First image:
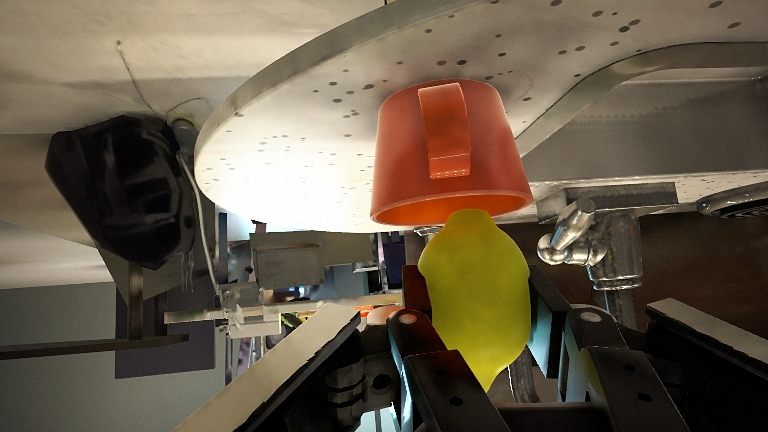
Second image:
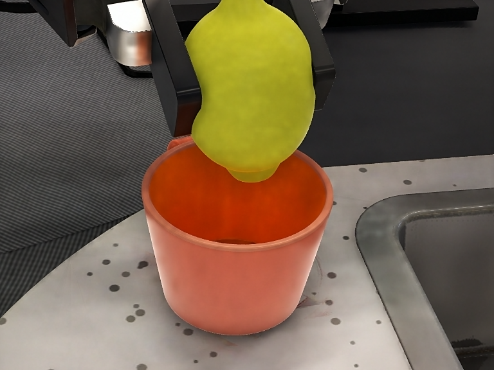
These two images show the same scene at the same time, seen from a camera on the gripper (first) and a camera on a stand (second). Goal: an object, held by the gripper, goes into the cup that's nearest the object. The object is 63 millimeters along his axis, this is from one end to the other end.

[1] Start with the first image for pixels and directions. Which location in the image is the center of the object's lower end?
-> [469, 210]
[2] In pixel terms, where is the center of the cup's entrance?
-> [450, 212]
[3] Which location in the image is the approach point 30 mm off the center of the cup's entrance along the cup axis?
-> [459, 296]
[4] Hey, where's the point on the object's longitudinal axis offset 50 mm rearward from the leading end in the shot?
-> [475, 357]
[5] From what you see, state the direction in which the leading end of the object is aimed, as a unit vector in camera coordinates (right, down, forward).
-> [0.01, -0.97, 0.26]
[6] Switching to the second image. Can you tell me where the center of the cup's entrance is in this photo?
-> [237, 186]
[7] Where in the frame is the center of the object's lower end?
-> [253, 175]
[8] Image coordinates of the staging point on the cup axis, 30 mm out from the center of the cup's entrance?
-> [242, 101]
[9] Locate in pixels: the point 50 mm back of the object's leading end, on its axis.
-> [243, 24]
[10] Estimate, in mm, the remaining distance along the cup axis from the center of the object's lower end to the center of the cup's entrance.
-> 0.4 mm
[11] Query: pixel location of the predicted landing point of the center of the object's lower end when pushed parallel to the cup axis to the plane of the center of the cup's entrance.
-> [253, 176]
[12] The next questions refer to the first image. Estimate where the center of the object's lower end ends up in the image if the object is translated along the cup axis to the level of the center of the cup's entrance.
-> [469, 209]
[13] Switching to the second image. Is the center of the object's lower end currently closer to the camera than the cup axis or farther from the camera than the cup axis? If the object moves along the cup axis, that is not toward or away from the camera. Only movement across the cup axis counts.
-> farther
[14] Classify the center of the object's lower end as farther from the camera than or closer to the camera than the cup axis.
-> farther
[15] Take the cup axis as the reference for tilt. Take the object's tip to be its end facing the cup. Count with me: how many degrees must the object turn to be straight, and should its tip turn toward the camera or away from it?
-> 3 degrees, away from the camera.
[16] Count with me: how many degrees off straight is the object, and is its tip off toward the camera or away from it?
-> 3 degrees, toward the camera.
